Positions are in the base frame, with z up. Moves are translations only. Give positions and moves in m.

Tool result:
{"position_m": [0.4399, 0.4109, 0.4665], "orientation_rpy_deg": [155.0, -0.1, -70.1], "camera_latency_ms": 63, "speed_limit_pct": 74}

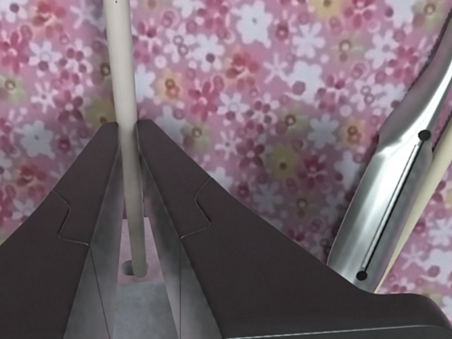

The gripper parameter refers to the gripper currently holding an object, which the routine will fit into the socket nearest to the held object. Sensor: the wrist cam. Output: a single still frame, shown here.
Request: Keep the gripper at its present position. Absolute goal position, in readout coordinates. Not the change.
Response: [0.4399, 0.4109, 0.4665]
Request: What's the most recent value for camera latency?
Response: 63 ms
